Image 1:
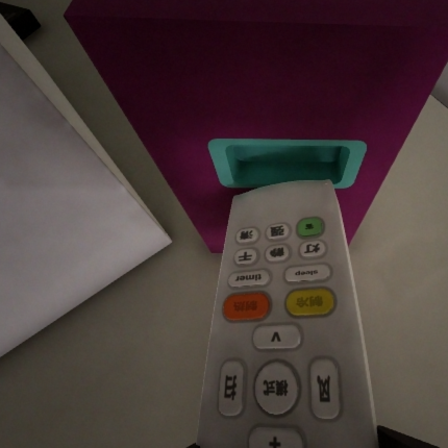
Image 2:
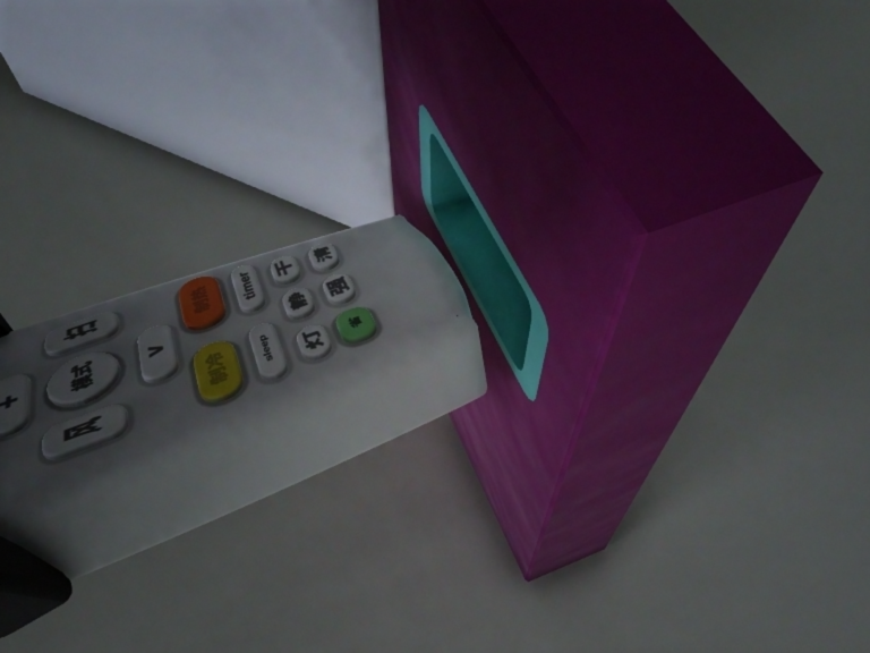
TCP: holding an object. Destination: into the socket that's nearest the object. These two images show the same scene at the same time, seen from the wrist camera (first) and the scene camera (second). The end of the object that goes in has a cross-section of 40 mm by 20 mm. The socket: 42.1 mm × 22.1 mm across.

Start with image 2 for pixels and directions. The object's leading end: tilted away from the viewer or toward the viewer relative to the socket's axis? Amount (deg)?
1° toward
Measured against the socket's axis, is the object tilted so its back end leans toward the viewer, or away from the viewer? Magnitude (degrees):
1° away
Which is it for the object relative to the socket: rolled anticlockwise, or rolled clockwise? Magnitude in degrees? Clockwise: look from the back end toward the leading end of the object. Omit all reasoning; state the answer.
18° anticlockwise
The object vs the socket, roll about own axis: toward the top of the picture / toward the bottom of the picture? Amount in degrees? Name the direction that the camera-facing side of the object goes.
18° up
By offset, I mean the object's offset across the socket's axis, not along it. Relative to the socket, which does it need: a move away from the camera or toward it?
toward
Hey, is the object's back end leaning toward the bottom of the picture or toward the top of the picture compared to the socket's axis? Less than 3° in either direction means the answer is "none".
none
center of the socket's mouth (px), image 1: [287, 166]
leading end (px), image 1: [287, 193]
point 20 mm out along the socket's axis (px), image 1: [288, 215]
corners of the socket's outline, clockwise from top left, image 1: [223, 144], [352, 146], [340, 184], [233, 183]
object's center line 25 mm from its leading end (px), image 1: [287, 254]
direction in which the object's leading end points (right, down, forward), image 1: [-0.02, -0.90, 0.43]
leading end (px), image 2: [454, 295]
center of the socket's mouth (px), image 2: [475, 250]
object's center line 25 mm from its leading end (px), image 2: [329, 341]
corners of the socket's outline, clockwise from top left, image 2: [429, 125], [533, 307], [521, 377], [431, 207]
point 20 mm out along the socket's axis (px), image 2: [368, 286]
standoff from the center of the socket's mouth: 3.7 mm
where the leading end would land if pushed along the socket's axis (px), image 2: [472, 289]
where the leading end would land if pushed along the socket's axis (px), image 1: [286, 185]
